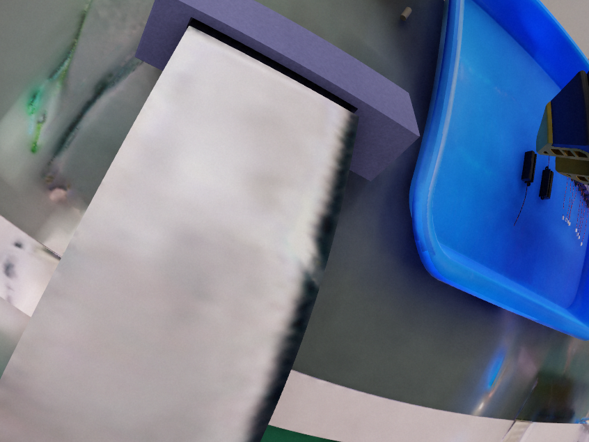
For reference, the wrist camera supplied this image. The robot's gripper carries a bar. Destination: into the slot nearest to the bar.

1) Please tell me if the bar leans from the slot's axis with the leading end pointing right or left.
right

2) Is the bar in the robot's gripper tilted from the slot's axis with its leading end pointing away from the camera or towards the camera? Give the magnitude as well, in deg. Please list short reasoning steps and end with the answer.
Leading end at [276, 74]
50 mm back along its center line: [236, 187]
If it were straight, that would be at [256, 165]
The difference has a component of 32.8 px away from the camera
At about 2.13 px/mm, that's 32.8 / 2.13 = 15.4 mm
Its tail end leans asin(15.4 / 50) = 18° that way, so its leading end points towards the camera
So: towards, 18°

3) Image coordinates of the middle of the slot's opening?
[275, 68]

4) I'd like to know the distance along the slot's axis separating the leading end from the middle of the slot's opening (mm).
4.1 mm

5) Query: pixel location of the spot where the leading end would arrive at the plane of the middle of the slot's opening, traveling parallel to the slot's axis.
[277, 69]
